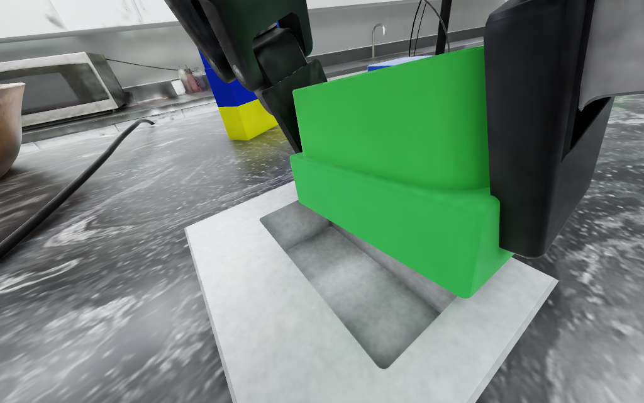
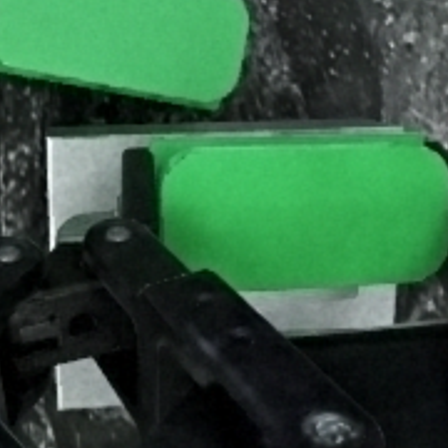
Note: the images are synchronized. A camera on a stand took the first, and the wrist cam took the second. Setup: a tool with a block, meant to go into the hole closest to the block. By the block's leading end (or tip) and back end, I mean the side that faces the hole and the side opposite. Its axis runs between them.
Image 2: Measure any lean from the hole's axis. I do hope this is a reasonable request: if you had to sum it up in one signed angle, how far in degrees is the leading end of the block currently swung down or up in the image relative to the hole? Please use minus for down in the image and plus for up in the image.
-5°
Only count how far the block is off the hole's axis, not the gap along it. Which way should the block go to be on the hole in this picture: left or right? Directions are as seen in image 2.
left
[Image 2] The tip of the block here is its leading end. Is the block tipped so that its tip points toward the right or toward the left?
Its tip points toward the right.
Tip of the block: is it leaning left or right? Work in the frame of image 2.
Right.
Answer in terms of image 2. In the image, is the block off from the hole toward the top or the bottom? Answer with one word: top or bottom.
top
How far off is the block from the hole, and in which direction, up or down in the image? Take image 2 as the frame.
14 mm up
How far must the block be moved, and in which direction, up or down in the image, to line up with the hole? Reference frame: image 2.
14 mm down
